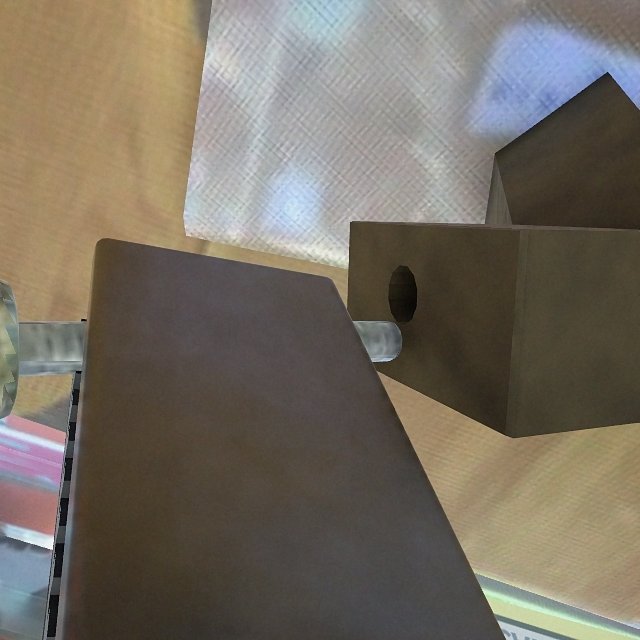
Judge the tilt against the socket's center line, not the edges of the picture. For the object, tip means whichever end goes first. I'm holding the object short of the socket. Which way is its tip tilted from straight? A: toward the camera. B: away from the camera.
B
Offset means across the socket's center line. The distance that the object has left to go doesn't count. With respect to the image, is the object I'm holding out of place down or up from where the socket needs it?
down
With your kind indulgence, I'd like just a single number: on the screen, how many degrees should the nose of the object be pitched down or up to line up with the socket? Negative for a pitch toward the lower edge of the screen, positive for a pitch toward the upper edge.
+2°
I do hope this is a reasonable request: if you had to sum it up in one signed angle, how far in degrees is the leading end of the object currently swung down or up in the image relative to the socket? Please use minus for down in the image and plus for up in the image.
-2°
